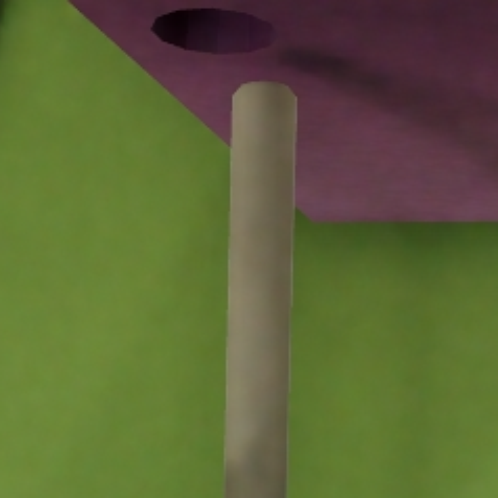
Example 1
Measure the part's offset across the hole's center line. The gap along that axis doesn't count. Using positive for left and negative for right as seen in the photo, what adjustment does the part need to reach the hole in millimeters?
+3 mm
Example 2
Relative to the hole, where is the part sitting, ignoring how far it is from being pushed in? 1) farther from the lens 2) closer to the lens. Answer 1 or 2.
1
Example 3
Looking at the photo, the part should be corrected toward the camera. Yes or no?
Yes
